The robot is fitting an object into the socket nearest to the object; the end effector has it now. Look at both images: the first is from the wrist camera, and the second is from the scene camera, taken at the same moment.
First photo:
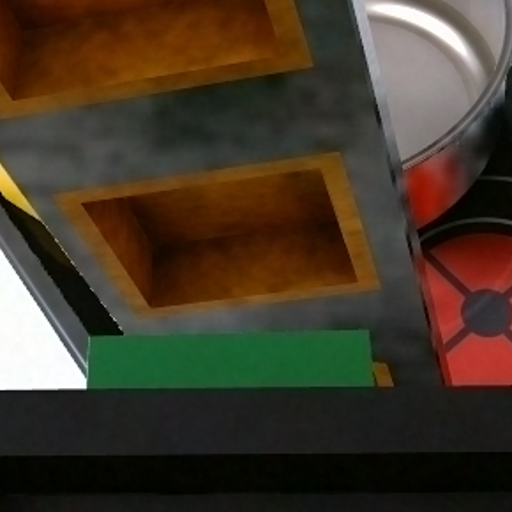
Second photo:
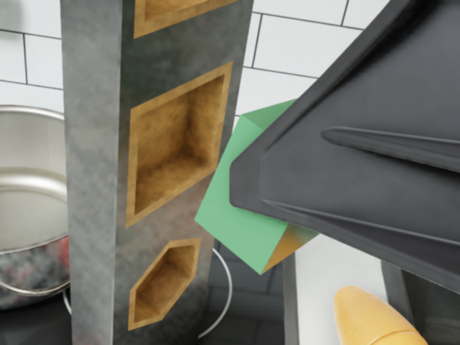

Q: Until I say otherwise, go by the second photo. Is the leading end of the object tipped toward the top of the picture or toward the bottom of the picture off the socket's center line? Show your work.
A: Leading end at [252, 155]
10 mm back along its center line: [277, 174]
If it were straight, that would be at [279, 170]
The difference has a component of 3.8 px toward the bottom of the picture
At about 3.36 px/mm, that's 3.8 / 3.36 = 1.1 mm
Its rear end leans asin(1.1 / 10) = 6° that way, so its leading end points toward the top of the picture
Answer: Up
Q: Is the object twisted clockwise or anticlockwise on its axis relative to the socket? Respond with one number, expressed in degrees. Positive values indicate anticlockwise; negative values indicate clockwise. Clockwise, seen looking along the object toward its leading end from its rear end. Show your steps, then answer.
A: Across its leading end, its midline runs from [230, 202] to [276, 103]
Matched to the socket, that would run from [237, 197] to [269, 107]
So it's rolled about 12° clockwise
Answer: -12
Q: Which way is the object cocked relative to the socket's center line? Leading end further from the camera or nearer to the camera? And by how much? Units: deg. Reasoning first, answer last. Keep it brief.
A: If it were straight, the object would be seen about 66° from end-on
It's seen about 69° from end-on
Its rear end leans 69 - 66 = 3° further from the camera, so its leading end points nearer to the camera
Answer: 3° nearer
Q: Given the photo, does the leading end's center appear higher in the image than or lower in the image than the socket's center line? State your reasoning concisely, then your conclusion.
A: Leading end at [252, 155], socket at [179, 144]
Gap along the axis ≈ 26.5 mm
Pushed straight in, it lands at [187, 118]
Its miss has a component of 25.7 px toward the top of the picture
Scale that way ≈ 3.07 px/mm
Offset = 25.7 / 3.07 = 8.4 mm
Answer: Higher
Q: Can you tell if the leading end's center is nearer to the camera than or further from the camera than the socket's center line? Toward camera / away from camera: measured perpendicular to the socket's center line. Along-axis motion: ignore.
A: Nearer
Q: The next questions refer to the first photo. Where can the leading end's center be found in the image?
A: [231, 372]
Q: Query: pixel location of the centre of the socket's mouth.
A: [227, 244]
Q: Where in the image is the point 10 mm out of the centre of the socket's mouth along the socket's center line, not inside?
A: [228, 298]
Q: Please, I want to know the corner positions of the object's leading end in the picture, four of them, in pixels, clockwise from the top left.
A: [88, 336], [369, 329], [349, 401], [118, 407]
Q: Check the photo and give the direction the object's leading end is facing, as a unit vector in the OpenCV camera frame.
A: [-0.01, -0.82, 0.57]
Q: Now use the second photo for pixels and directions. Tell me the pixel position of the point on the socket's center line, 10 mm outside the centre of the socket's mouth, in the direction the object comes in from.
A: [202, 157]
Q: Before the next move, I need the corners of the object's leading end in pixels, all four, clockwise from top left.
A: [240, 114], [307, 94], [261, 187], [193, 220]
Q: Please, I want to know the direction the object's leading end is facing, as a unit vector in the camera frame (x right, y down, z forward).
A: [-0.74, -0.57, 0.36]
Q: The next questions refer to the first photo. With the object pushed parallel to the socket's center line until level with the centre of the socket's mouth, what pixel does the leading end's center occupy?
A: [228, 216]
